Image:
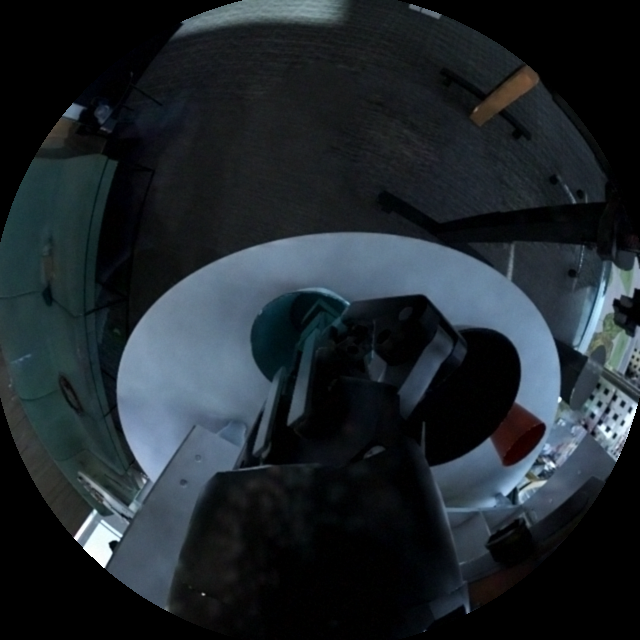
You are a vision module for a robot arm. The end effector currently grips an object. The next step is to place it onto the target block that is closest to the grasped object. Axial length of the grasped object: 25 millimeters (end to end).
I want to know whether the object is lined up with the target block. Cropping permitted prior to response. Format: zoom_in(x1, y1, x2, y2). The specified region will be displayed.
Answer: zoom_in(270, 270, 370, 370)
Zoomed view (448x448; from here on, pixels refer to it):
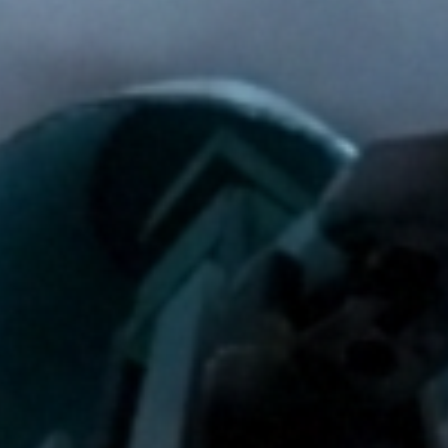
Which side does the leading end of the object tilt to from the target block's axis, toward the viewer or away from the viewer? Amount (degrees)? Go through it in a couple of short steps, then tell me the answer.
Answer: Leading end at (240, 275)
10 mm back along its center line: (238, 300)
If it were straight, that would be at (238, 295)
The difference has a component of 5.2 px away from the viewer
At about 5.56 px/mm, that's 5.2 / 5.56 = 0.9 mm
Its back end leans asin(0.9 / 10) = 5° that way, so its leading end points toward the viewer
=> Toward, 5 degrees
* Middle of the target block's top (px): (226, 240)
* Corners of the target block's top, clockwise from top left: (217, 149), (320, 232), (236, 326), (135, 248)
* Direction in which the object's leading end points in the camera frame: [0.06, -0.37, 0.93]
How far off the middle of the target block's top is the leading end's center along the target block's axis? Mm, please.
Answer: Unclear from this far: roughly 12 to 33 mm. A closer look would settle it.
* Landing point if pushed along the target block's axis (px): (243, 245)
